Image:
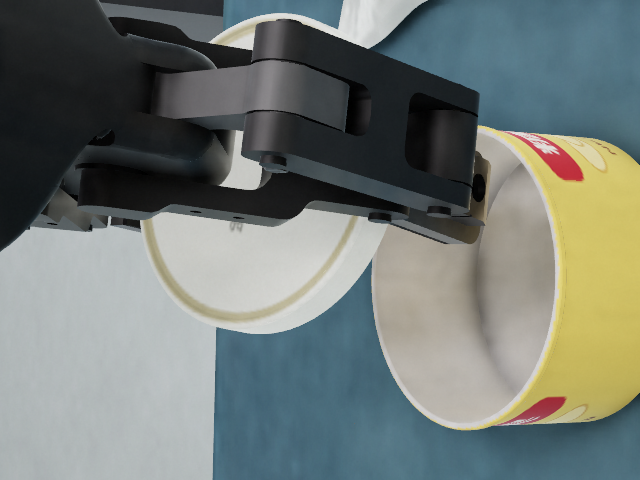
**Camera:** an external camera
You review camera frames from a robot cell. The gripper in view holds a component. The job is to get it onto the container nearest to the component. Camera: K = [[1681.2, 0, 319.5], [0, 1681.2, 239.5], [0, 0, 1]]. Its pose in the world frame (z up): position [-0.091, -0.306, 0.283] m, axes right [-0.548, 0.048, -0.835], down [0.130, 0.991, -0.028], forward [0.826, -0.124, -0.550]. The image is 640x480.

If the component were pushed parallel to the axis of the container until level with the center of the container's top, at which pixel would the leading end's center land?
(393, 183)

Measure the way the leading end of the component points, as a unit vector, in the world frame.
[0.29, 0.11, -0.95]

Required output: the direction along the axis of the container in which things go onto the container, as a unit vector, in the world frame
[0.00, 0.00, -1.00]

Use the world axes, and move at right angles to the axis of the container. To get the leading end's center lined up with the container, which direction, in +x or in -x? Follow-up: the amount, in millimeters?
-x, 23.5 mm

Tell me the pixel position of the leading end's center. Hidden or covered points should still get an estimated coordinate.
(275, 176)

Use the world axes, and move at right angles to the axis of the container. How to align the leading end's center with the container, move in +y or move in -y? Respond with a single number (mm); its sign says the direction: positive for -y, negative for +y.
-26.1

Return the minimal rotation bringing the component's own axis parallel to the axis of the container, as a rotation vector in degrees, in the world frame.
[-6, 17, 0]

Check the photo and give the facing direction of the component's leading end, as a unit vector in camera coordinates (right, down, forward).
[0.64, 0.17, 0.75]

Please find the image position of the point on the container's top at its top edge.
(464, 123)

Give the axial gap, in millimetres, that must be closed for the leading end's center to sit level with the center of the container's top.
34.5 mm

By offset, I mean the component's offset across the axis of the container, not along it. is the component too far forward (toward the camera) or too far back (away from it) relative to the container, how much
too far back, 27.4 mm

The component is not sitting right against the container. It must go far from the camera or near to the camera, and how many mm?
Near to the camera, by 27.4 mm.

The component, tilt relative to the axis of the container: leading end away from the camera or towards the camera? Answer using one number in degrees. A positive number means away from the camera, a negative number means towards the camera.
16

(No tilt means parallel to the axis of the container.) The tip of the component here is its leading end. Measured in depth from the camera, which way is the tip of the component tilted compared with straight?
Away from the camera

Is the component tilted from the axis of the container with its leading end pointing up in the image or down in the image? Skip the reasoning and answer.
down

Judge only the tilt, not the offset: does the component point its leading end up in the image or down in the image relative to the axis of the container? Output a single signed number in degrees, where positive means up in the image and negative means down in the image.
-9

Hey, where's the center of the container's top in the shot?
(458, 277)
